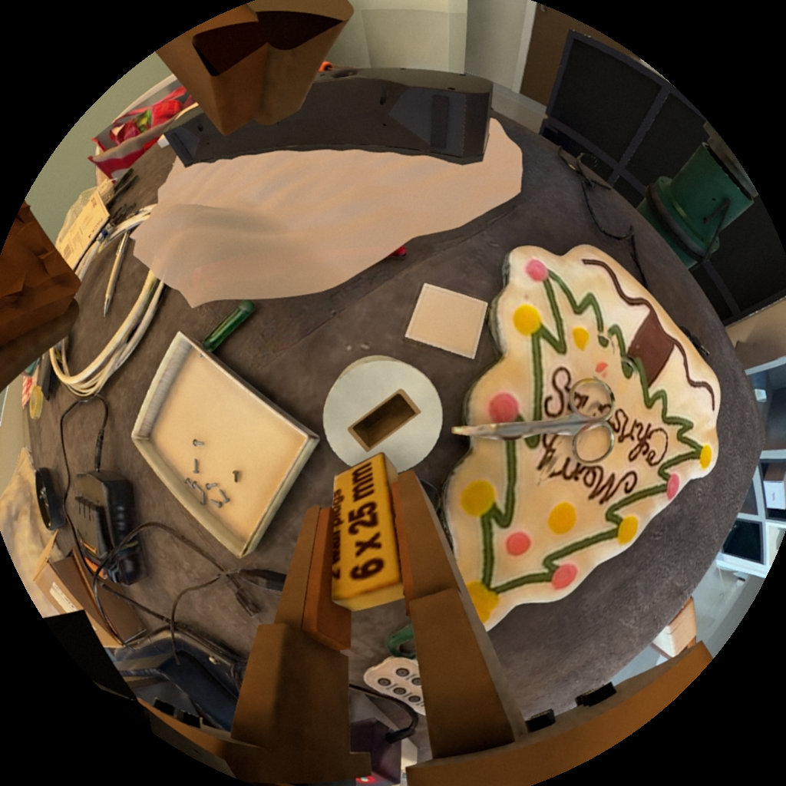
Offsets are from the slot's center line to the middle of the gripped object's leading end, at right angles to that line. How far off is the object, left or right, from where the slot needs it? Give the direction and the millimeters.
8.1 mm left

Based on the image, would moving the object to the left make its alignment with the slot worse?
Yes

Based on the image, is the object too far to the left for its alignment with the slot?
Yes

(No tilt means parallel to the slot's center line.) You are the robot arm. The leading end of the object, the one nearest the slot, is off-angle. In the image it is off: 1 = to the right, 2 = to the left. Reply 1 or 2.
1

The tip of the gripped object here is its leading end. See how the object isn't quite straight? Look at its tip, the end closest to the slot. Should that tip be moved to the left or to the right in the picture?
Left

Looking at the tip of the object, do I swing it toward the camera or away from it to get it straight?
Away

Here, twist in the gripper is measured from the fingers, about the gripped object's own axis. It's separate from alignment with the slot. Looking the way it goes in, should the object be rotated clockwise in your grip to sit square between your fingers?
Yes

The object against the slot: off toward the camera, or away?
away

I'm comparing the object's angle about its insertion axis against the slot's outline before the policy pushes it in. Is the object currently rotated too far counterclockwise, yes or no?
No.
